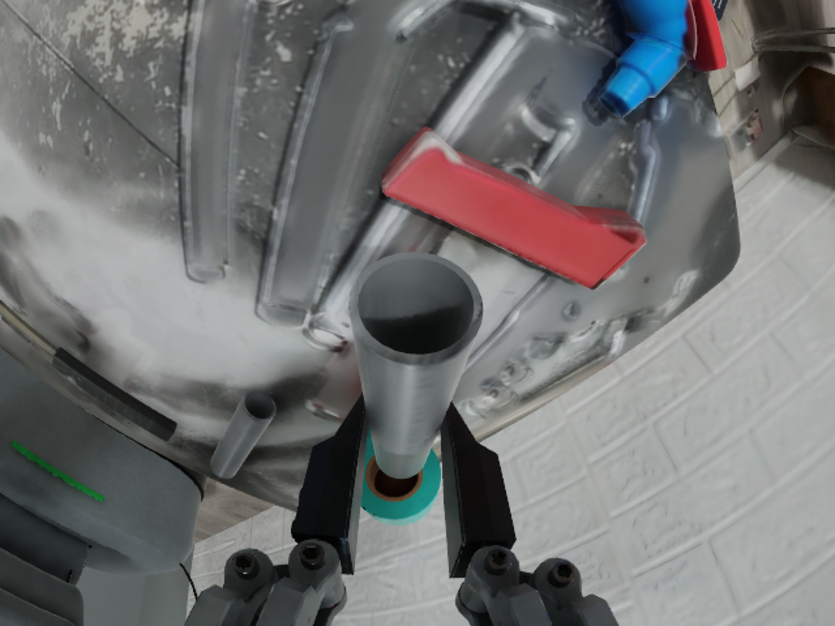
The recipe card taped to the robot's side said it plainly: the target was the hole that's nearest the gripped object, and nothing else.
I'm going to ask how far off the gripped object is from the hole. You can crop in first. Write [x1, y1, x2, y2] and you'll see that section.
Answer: [310, 360, 490, 540]
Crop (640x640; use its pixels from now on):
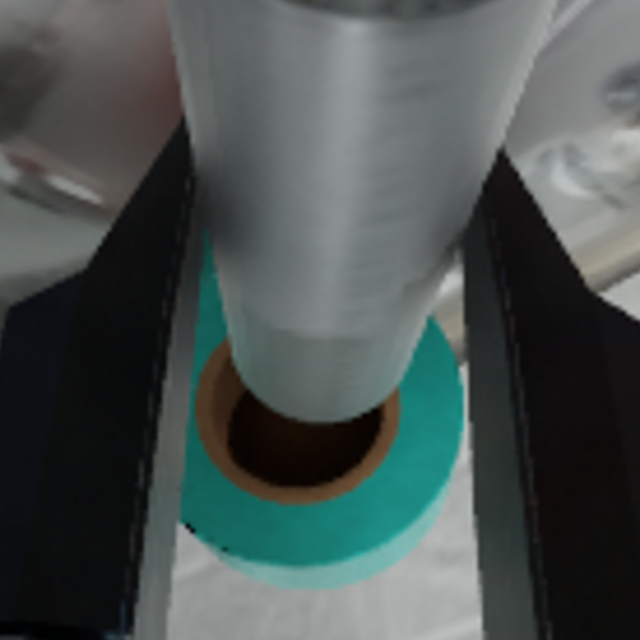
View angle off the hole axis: 14 degrees
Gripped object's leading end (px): (321,335)
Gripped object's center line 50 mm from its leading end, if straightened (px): (298,196)
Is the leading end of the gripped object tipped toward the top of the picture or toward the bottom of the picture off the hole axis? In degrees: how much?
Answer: Up, 4 degrees
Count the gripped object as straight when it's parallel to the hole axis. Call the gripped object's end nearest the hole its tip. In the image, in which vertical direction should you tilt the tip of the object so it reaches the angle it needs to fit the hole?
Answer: Down
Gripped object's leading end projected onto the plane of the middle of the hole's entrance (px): (327,373)
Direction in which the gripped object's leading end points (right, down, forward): [-0.06, 0.55, 0.83]
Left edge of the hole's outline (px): (210,403)
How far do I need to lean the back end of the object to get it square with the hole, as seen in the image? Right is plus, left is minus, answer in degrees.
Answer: -4°
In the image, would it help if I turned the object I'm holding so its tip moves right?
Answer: Yes
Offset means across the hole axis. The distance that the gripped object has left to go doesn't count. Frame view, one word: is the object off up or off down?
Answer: up
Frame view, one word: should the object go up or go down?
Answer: down
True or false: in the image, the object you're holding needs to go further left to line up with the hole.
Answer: True
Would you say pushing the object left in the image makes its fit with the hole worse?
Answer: No
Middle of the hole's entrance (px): (297,405)
